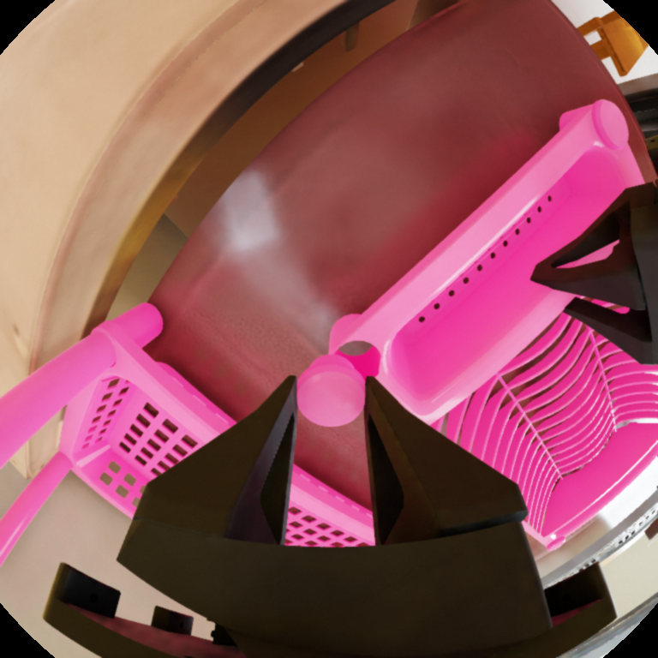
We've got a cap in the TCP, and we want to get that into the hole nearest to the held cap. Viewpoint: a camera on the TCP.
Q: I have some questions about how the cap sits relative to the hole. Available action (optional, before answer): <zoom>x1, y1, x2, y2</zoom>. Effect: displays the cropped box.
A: <zoom>280, 280, 440, 440</zoom>
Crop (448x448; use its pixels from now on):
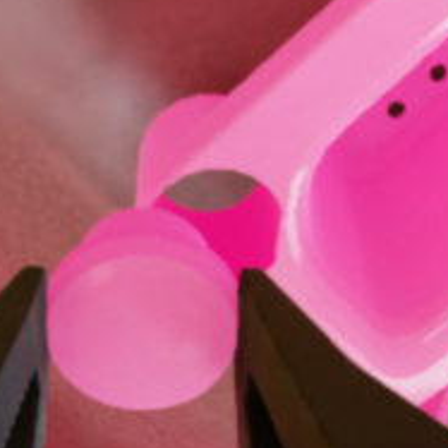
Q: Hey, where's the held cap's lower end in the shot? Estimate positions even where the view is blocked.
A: [143, 267]
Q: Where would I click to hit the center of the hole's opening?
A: [216, 233]
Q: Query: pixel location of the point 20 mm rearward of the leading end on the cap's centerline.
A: [141, 337]
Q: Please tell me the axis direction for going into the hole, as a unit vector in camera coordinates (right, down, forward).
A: [0.03, -0.37, 0.93]
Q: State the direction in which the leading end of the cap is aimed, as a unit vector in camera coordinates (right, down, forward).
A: [0.02, -0.36, 0.93]
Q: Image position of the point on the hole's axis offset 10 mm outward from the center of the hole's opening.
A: [219, 263]
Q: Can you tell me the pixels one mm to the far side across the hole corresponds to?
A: 5.2
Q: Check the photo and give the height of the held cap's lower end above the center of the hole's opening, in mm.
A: 6.9 mm
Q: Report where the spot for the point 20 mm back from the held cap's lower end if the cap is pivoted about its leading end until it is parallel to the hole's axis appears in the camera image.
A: [140, 339]
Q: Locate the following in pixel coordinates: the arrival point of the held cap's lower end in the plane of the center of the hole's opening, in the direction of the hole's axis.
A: [144, 246]
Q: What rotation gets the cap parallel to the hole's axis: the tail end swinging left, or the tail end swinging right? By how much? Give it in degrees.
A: left, 1°
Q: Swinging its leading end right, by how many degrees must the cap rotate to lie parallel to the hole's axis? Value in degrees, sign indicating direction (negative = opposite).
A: +1
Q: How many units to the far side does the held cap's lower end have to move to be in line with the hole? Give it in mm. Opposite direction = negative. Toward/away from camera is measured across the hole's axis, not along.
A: -2.3
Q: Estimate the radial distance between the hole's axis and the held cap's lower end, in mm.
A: 12.4 mm
